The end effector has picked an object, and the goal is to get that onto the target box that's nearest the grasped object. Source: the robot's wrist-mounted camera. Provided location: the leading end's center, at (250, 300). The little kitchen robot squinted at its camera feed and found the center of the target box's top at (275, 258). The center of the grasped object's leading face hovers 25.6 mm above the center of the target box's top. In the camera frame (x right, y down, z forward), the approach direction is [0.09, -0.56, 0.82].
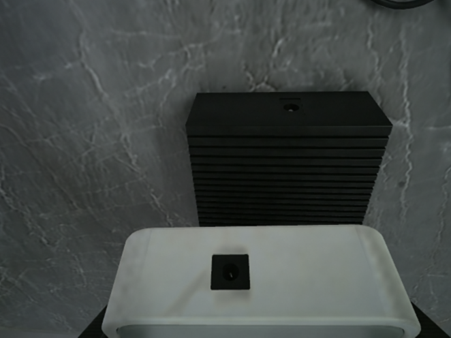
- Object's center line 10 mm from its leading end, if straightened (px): (250, 329)
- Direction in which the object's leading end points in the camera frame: [0.02, -0.67, 0.74]
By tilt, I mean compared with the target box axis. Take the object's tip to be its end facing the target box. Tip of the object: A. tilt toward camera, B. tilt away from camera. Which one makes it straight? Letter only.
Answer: B
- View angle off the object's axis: 70°
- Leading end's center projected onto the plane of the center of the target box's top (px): (251, 242)
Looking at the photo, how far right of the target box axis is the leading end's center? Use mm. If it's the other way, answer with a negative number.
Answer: -10.5
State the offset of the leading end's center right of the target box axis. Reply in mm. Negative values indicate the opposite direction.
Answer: -10.5
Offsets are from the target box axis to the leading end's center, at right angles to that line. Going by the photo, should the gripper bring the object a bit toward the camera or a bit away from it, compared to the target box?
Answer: A bit away from the camera, 11.0 mm.
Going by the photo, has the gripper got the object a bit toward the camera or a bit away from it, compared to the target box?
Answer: A bit toward the camera, 11.0 mm.
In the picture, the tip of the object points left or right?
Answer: left
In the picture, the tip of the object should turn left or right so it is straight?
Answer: right
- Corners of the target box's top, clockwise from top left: (183, 124), (395, 125), (329, 336), (212, 328)
